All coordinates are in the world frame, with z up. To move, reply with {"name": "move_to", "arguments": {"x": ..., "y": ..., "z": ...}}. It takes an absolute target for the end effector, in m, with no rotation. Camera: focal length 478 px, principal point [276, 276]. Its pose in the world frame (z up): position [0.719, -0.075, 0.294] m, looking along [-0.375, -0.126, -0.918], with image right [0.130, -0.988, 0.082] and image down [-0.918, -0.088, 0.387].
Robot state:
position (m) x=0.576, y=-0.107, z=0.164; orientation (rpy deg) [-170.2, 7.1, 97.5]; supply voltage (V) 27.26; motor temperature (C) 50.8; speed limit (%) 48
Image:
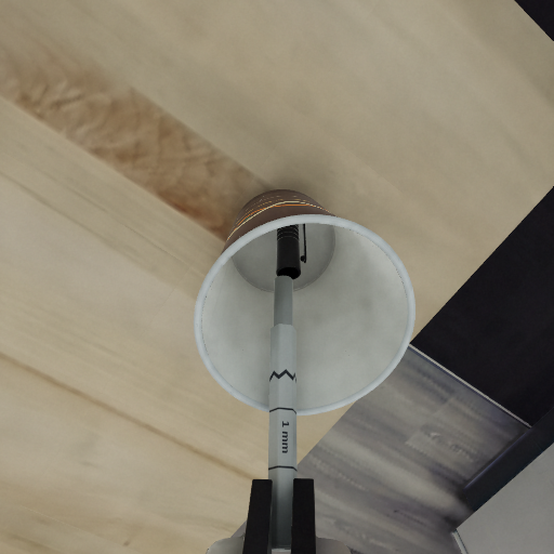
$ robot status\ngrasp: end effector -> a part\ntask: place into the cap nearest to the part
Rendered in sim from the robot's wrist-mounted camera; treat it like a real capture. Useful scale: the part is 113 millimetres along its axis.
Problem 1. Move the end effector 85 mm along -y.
{"name": "move_to", "arguments": {"x": 0.576, "y": -0.192, "z": 0.164}}
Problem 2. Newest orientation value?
[-170.2, 7.1, 97.5]
